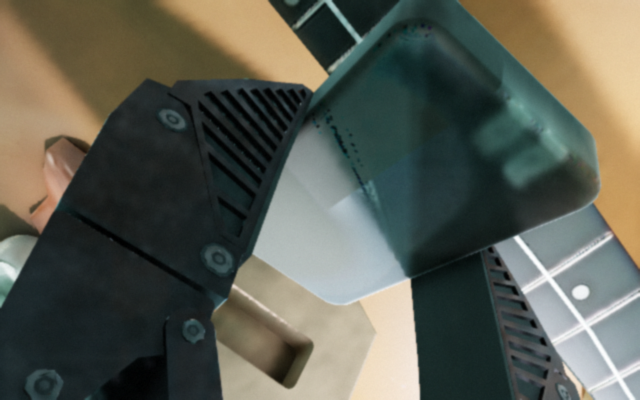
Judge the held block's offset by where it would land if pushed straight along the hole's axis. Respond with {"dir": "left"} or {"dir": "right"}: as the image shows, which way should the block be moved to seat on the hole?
{"dir": "left"}
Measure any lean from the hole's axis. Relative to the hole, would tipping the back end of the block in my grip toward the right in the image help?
No
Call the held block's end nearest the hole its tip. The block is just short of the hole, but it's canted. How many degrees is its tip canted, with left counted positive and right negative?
+7°
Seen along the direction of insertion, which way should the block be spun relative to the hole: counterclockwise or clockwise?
It should be spun clockwise.
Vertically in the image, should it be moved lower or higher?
Lower
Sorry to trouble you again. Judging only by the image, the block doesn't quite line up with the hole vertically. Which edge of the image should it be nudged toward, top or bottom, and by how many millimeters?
Bottom, 19.2 mm
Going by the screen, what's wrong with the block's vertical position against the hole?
It's high
